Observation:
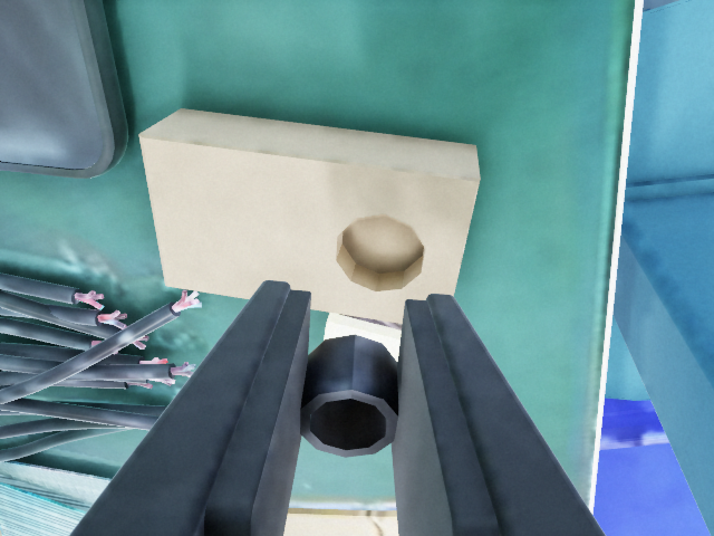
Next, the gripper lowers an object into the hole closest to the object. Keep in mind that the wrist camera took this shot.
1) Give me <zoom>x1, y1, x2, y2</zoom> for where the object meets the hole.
<zoom>230, 160, 550, 480</zoom>
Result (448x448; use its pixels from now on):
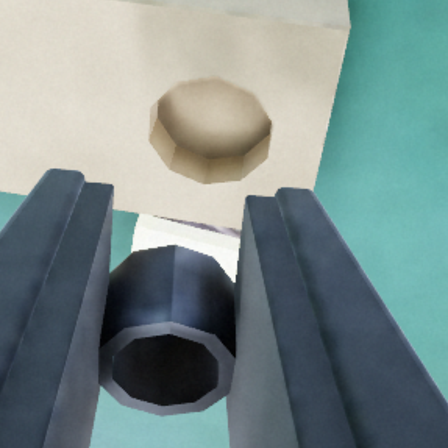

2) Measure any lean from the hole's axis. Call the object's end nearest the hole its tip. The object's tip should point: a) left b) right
b

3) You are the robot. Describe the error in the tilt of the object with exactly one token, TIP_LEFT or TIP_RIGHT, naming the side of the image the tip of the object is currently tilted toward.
TIP_LEFT

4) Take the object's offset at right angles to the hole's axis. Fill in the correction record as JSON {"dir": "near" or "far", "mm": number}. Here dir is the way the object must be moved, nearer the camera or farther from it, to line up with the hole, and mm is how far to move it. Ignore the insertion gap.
{"dir": "near", "mm": 7.2}

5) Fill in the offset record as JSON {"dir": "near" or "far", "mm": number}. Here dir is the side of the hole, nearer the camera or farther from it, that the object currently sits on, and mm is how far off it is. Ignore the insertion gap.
{"dir": "far", "mm": 7.2}

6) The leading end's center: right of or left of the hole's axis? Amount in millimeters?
0.2 mm left

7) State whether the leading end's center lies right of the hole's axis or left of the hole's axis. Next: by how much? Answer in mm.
0.2 mm left
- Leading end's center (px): (170, 292)
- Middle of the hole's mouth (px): (209, 133)
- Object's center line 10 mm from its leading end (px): (166, 365)
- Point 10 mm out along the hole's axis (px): (199, 175)
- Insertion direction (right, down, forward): [0.16, -0.54, 0.83]
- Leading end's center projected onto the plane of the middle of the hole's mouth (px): (198, 175)
